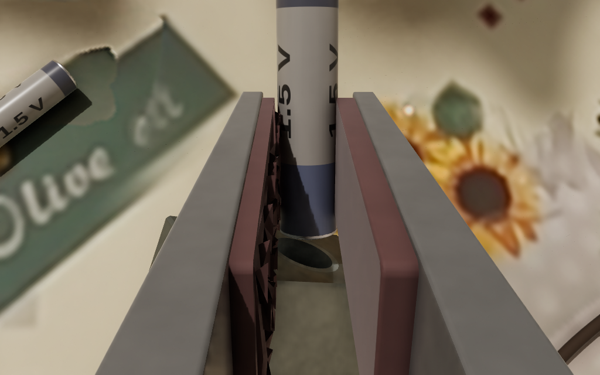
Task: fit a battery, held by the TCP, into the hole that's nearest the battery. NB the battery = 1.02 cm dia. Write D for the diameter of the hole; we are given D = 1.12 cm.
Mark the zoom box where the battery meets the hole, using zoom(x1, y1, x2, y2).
zoom(210, 0, 560, 350)
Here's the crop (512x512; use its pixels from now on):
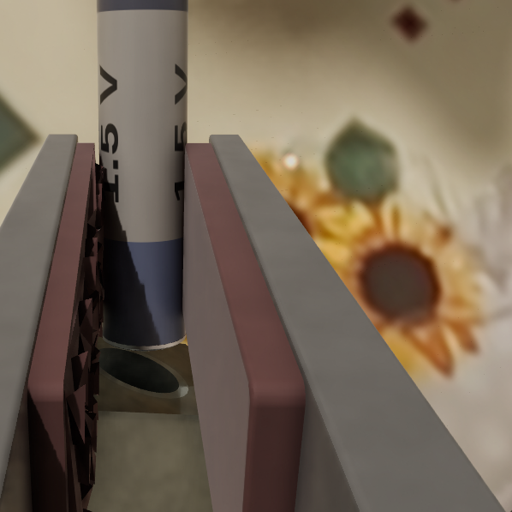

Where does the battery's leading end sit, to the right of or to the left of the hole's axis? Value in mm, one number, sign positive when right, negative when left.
0

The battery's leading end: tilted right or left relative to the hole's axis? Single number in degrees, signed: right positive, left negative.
20.7

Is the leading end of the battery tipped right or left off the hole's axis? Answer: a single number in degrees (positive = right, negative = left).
20.7

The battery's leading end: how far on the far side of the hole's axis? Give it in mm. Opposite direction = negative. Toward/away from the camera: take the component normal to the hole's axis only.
0

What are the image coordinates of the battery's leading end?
(144, 347)

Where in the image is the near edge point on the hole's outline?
(130, 385)

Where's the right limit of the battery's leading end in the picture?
(185, 348)

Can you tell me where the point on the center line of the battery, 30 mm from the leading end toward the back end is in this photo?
(142, 96)

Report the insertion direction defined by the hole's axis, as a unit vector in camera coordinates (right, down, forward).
[-0.35, 0.90, 0.25]

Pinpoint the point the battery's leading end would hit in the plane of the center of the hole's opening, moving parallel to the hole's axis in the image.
(134, 370)

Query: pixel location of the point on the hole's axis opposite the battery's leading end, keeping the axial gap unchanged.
(145, 346)
